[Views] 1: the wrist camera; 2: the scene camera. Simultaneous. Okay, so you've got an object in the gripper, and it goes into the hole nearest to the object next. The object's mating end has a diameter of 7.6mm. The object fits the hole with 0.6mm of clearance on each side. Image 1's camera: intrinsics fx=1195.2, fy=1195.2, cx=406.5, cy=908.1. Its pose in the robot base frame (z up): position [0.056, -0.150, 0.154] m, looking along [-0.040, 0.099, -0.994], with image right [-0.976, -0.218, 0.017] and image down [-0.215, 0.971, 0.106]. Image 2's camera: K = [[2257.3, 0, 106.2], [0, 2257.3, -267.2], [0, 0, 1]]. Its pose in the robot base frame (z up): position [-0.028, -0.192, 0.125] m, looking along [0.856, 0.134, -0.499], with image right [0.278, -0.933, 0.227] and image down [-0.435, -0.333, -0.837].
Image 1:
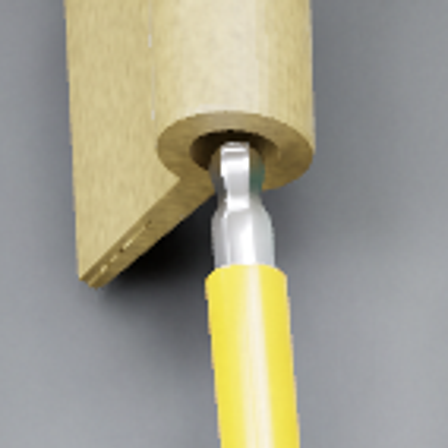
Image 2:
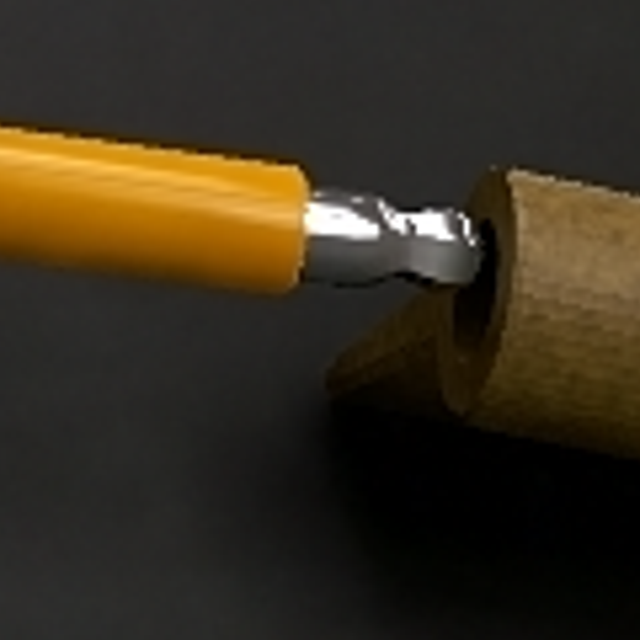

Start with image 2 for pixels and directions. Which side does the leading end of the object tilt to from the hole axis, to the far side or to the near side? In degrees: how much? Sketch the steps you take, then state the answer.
If it were straight, the object would be seen about 74° from end-on
It's seen about 74° from end-on
Its tail end leans 74 - 74 = 0°
Answer: 0°
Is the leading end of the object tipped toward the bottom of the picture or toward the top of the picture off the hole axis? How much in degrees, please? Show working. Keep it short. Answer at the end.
Leading end at (474, 255)
20 mm back along its center line: (151, 213)
If it were straight, that would be at (155, 188)
The difference has a component of 25.2 px toward the bottom of the picture
At about 16.94 px/mm, that's 25.2 / 16.94 = 1.5 mm
Its tail end leans asin(1.5 / 20) = 4° that way, so its leading end points toward the top of the picture
Answer: up, 4°
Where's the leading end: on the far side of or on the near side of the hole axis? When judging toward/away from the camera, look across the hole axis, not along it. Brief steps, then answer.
Image 2: leading end at (474, 255), hole at (475, 289)
Image 1: leading end at (234, 149), hole at (235, 154)
Let g be the gap along the axis, d the offset away from image 2's camera, and s the offset downward in image 2
s ≈ -2.0 mm
In image 2 it looks 0.4 mm out along the axis: 0.96 g + 0.28 d = 0.4
In image 1 it looks 0.0 mm across the axis (right is positive): -0.68 d + 0.74 s = 0.0
Solving: g = 1.1 mm, d = -2.2 mm
Answer: near side
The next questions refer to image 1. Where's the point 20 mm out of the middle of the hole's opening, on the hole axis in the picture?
(242, 370)
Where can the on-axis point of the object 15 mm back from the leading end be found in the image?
(249, 319)
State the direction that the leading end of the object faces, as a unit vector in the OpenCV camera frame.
[-0.07, -0.98, -0.16]
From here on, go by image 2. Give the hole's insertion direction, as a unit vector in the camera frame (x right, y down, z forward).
[0.97, 0.22, 0.08]
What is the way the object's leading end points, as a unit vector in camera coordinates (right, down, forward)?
[0.98, 0.15, 0.09]
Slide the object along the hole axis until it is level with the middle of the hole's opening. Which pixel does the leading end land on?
(490, 258)
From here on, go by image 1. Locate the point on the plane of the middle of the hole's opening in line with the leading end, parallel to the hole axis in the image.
(234, 137)
